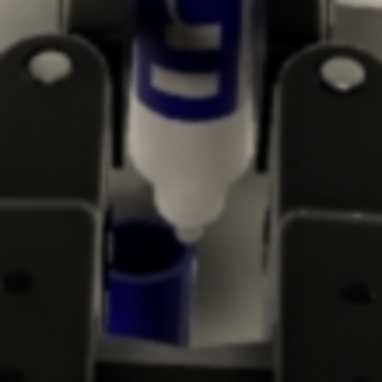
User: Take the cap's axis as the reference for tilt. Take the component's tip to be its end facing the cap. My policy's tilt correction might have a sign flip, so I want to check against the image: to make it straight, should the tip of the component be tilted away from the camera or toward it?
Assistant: The tip should be tilted toward the camera.
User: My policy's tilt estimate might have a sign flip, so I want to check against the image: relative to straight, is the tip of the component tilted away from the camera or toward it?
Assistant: The tip is tilted away from the camera.
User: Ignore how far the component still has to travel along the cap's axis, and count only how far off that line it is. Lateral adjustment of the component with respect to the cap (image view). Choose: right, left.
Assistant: Left
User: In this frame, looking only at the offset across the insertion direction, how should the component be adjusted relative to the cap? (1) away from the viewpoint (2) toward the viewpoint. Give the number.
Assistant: 1
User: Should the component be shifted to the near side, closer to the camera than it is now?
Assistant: No
